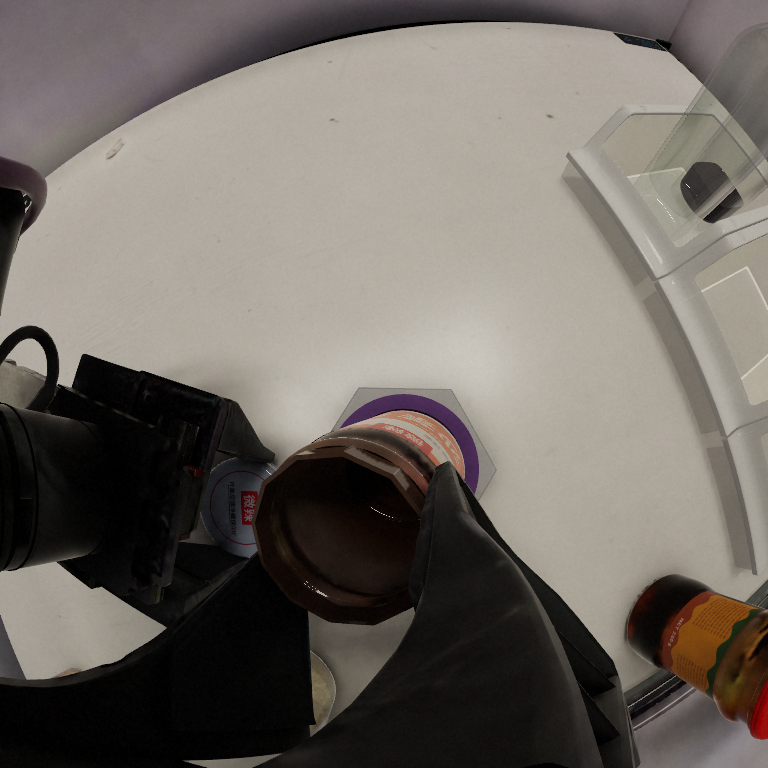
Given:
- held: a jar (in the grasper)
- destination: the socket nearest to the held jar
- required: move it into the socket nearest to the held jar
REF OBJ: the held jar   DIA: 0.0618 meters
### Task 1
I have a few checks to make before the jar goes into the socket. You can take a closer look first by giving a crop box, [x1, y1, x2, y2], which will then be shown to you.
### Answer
[270, 370, 510, 610]
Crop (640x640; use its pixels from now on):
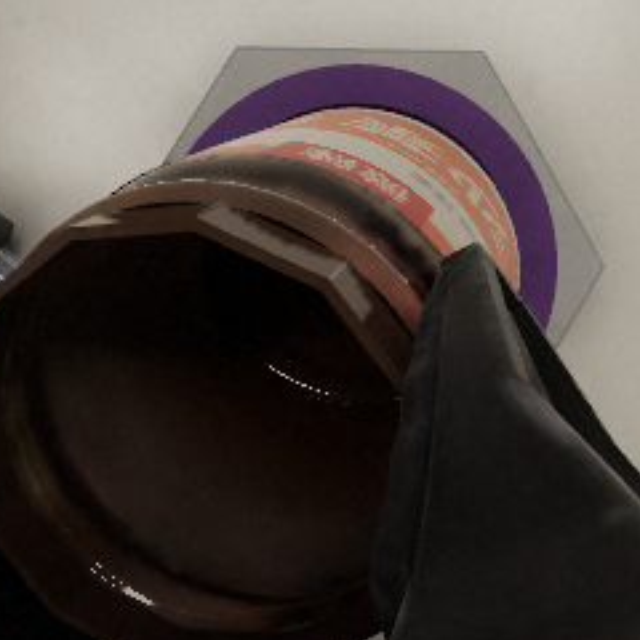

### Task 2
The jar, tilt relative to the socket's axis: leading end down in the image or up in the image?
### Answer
Up

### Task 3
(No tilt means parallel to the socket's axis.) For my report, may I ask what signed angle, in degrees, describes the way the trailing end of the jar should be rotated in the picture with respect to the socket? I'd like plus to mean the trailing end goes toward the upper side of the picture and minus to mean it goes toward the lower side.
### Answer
+12°

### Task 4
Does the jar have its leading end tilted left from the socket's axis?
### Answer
No

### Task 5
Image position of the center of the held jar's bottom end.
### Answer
(359, 265)

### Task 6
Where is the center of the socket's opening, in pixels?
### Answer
(355, 265)

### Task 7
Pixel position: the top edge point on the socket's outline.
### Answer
(354, 103)

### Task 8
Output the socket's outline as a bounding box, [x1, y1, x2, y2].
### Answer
[192, 103, 518, 426]

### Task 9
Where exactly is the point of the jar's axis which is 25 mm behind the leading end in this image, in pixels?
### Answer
(330, 299)

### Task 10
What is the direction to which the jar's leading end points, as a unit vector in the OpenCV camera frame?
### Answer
[0.25, -0.01, 0.97]

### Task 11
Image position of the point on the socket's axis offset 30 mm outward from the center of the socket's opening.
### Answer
(356, 269)

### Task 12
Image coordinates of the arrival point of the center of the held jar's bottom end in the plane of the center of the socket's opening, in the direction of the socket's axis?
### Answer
(359, 264)
